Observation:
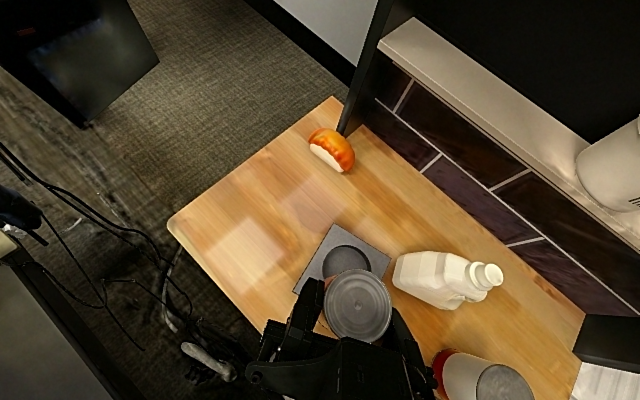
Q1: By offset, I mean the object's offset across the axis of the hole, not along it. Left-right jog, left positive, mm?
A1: -12.3 mm
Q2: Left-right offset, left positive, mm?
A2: 12.3 mm
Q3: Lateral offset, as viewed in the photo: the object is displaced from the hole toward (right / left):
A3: Left
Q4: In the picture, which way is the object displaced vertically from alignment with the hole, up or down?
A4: Down
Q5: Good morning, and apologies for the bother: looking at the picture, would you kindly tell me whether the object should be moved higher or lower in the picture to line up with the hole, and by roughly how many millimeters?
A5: Higher, by 27.9 mm
